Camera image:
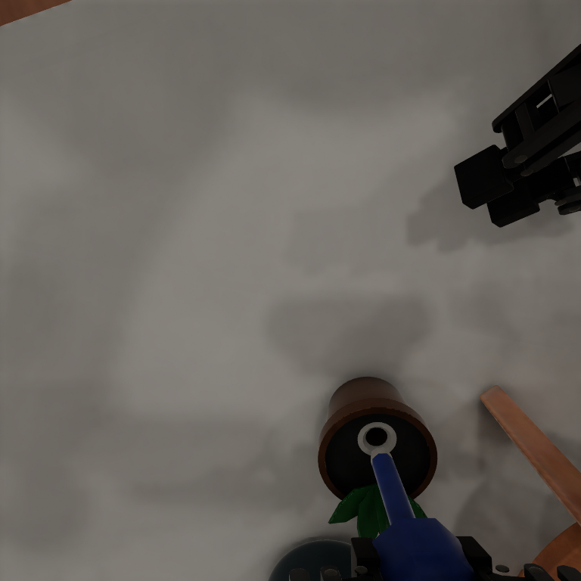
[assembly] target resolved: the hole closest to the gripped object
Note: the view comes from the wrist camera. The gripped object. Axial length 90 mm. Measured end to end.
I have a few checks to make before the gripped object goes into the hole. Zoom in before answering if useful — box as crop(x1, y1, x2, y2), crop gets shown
crop(330, 370, 450, 490)
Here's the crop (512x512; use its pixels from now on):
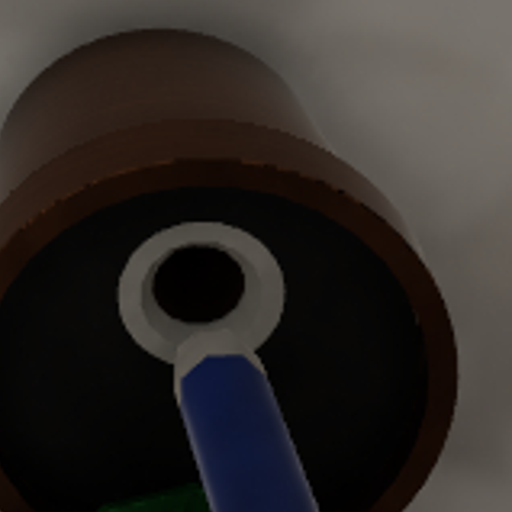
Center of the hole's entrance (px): [201, 295]
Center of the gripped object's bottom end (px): [211, 359]
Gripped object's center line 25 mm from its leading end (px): [257, 491]
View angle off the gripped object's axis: 34.0°
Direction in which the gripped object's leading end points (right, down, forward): [-0.01, -0.22, 0.97]
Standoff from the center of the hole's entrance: 24 mm
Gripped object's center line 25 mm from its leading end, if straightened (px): [244, 498]
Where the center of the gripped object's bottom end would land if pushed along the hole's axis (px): [185, 249]

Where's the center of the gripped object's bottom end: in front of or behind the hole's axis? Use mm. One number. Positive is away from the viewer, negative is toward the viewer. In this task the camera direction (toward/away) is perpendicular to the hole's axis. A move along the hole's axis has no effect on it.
-7

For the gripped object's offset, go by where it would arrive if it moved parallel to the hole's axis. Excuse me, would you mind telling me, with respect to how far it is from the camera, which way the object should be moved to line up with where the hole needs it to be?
Farther from the camera

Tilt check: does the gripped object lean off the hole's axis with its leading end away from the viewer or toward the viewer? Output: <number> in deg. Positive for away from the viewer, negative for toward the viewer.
1.3

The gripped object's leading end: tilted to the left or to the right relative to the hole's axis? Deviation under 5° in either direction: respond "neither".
neither

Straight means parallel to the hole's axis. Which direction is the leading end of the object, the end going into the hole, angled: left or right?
left
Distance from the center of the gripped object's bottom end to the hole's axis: 7 mm
